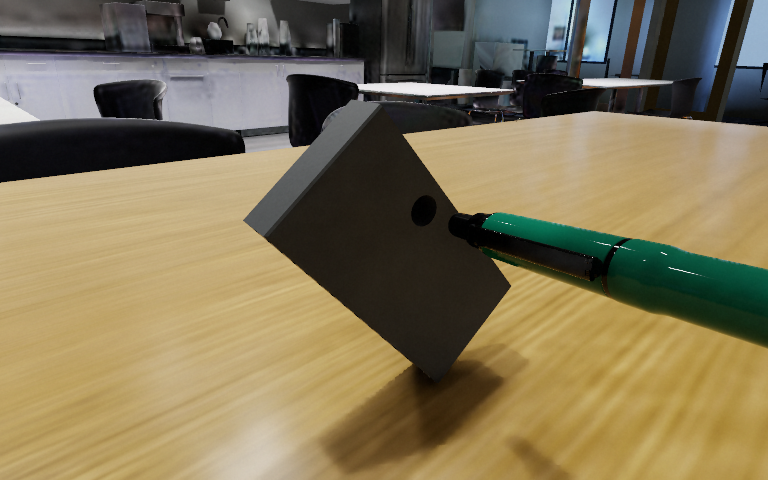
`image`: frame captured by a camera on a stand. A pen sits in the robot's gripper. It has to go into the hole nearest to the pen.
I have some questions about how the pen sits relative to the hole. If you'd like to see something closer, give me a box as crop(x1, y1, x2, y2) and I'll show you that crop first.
crop(330, 100, 540, 310)
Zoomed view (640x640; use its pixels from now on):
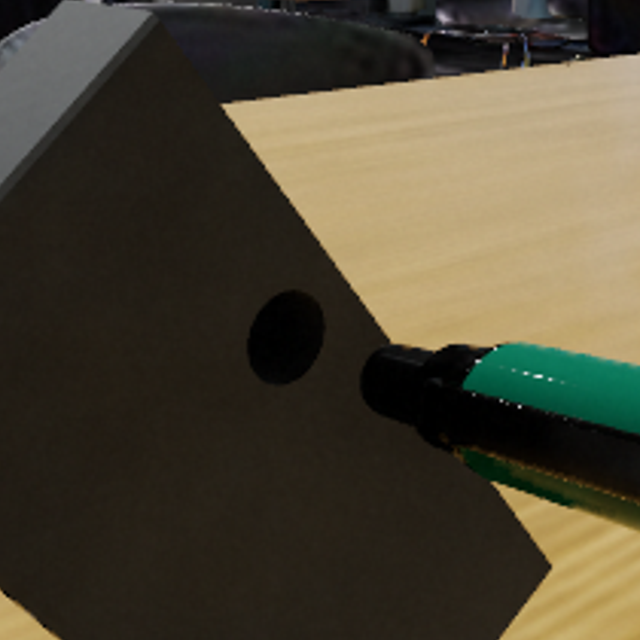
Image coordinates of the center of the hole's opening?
[286, 338]
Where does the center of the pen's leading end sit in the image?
[382, 377]
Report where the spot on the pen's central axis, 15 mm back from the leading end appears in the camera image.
[486, 405]
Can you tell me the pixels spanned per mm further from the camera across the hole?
7.5
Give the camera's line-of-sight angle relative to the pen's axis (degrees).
35
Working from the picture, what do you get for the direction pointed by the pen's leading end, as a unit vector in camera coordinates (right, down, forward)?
[-0.43, -0.18, 0.89]
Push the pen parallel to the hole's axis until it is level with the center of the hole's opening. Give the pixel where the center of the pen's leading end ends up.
[283, 337]
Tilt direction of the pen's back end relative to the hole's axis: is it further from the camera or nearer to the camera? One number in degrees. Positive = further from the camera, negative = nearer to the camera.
-12
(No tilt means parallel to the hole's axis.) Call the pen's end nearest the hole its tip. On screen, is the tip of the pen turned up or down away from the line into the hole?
down
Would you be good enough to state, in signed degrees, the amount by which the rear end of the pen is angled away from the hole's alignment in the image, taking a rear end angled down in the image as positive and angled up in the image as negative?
-4°
